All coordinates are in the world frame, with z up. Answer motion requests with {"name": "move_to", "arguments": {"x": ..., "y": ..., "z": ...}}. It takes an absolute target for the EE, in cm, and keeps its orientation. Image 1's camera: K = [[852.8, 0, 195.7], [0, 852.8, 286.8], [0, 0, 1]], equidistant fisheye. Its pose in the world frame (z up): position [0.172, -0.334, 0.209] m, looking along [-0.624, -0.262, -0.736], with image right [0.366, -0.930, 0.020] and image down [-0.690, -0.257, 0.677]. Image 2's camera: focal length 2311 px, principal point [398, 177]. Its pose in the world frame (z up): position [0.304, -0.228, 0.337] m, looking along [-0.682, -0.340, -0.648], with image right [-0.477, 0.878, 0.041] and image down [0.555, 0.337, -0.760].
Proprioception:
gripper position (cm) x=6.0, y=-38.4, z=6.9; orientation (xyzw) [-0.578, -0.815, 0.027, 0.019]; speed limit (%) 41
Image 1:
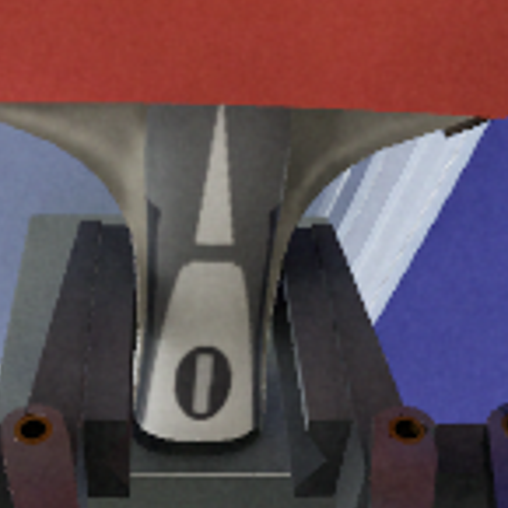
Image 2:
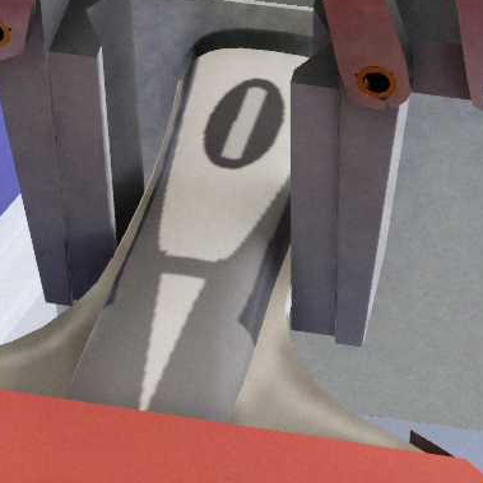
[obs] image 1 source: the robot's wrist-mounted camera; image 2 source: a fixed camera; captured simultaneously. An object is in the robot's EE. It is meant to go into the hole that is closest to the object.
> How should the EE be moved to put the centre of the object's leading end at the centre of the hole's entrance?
{"name": "move_to", "arguments": {"x": 5.8, "y": -38.4, "z": 7.2}}
